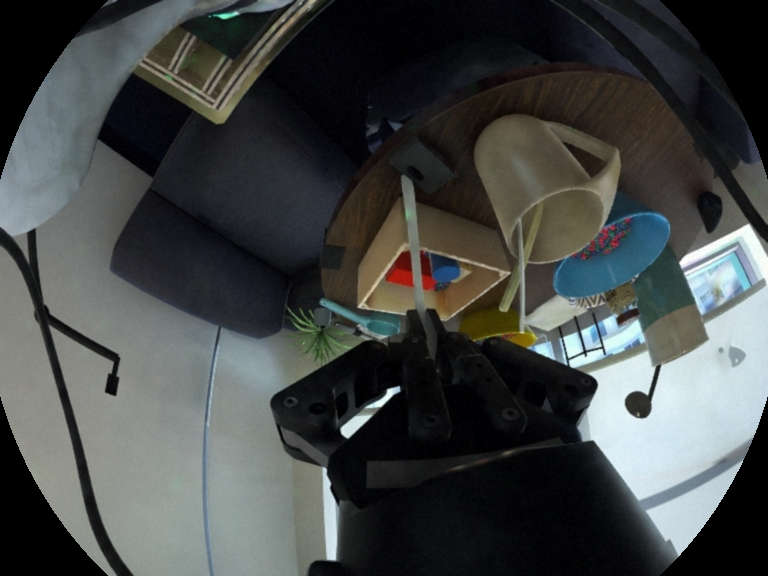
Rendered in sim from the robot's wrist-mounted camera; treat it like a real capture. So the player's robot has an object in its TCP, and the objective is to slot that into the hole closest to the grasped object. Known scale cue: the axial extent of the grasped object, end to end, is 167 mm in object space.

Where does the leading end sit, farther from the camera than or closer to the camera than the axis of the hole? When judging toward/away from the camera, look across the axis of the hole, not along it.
Farther
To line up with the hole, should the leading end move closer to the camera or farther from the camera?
Closer
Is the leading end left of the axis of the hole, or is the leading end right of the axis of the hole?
Left
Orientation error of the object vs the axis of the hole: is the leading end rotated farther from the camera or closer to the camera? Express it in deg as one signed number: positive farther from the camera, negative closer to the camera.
-4
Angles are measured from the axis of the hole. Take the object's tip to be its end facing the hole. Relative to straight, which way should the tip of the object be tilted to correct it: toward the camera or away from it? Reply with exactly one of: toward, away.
away
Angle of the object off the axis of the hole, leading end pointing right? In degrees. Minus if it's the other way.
1
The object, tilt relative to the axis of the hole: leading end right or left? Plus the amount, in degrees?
1 degree right
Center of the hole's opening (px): x=415, y=173
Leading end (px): x=406, y=178
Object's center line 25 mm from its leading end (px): x=409, y=198
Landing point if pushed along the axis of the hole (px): x=406, y=177
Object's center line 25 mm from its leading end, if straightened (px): x=409, y=196
